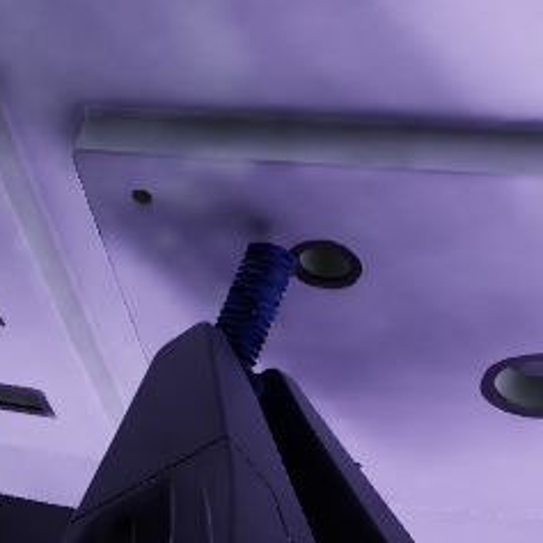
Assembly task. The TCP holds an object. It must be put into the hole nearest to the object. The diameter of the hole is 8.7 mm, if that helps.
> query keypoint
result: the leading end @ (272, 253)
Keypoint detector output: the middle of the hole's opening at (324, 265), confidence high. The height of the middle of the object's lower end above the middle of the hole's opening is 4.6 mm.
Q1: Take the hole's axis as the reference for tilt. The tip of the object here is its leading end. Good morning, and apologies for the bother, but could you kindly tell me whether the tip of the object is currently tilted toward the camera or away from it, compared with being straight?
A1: Toward

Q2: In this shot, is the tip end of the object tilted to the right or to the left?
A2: It's tilted to the right.

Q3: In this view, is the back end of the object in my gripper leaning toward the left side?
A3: Yes

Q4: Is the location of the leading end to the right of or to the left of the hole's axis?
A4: Left

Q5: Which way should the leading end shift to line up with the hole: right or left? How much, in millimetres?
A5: 8.5 mm right

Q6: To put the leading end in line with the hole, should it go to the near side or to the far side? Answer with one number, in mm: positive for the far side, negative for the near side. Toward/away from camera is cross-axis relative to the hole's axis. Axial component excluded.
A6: 5.8

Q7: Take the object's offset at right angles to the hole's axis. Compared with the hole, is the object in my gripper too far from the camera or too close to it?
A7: It's too close to the camera.

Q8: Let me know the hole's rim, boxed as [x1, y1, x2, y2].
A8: [298, 248, 350, 281]

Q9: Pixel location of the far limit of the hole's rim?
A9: (320, 280)

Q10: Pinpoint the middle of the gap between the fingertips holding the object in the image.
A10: (233, 361)

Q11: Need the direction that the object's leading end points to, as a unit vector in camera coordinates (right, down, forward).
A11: [0.37, -0.81, 0.45]

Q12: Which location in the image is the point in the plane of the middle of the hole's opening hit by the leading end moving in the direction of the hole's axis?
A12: (278, 231)

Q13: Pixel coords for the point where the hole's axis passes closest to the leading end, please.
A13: (319, 287)
